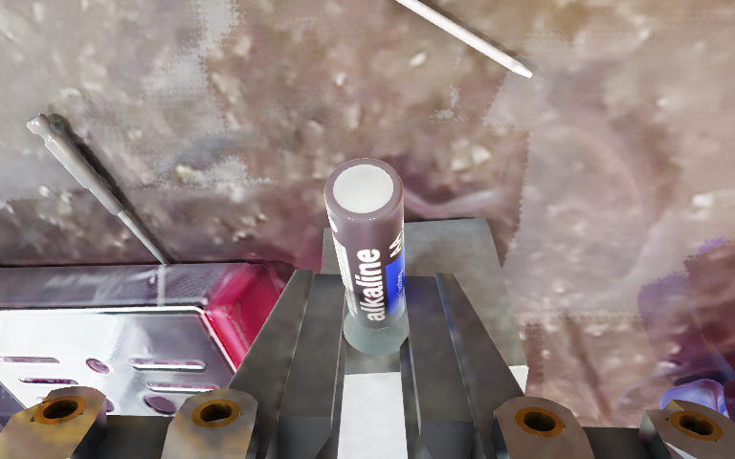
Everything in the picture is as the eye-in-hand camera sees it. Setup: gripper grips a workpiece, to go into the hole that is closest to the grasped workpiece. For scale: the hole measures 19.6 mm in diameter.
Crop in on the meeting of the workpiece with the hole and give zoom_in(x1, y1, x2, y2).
zoom_in(230, 99, 590, 459)
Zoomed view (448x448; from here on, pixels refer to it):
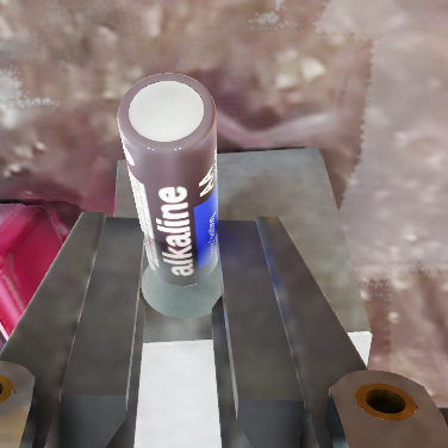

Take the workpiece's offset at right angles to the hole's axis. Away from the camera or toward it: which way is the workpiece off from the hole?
toward

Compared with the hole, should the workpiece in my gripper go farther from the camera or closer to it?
It should go farther from the camera.

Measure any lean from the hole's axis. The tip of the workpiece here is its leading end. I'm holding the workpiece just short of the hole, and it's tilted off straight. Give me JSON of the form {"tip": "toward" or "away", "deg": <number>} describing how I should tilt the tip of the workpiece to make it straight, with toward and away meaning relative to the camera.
{"tip": "toward", "deg": 18}

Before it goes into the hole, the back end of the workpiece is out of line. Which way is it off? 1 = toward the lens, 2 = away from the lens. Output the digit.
1
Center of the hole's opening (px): (187, 281)
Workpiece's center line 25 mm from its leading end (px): (176, 196)
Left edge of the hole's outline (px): (141, 285)
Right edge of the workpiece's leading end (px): (217, 254)
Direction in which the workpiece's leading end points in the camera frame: [0.06, 0.53, 0.84]
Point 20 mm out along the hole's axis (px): (181, 212)
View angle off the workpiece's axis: 25°
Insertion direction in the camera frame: [0.07, 0.77, 0.63]
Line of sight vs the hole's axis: 41°
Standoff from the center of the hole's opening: 9.1 mm
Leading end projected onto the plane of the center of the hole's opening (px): (186, 287)
